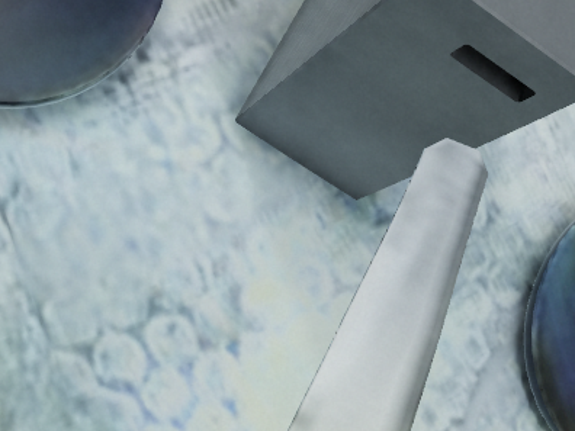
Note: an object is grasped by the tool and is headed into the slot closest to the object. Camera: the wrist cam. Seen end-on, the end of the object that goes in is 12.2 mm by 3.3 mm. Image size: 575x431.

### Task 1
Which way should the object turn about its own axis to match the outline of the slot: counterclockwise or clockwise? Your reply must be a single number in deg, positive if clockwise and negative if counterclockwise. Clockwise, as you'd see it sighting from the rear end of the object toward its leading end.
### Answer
23
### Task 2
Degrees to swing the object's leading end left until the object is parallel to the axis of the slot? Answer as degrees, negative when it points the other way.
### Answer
-1
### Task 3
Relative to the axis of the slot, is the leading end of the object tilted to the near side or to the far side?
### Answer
far side
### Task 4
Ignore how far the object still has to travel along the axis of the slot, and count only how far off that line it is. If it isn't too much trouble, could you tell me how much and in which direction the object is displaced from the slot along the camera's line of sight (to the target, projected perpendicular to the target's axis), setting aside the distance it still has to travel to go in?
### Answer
1.6 mm toward the camera
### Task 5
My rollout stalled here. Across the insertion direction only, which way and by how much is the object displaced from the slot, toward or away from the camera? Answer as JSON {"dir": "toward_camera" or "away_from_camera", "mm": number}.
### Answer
{"dir": "toward_camera", "mm": 1.6}
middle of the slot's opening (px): (493, 74)
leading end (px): (460, 149)
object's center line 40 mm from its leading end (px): (364, 396)
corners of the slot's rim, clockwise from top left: (448, 54), (466, 43), (537, 93), (517, 103)
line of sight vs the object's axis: 50 deg
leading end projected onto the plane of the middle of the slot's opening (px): (493, 68)
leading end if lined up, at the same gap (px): (461, 154)
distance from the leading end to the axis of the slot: 1.6 mm
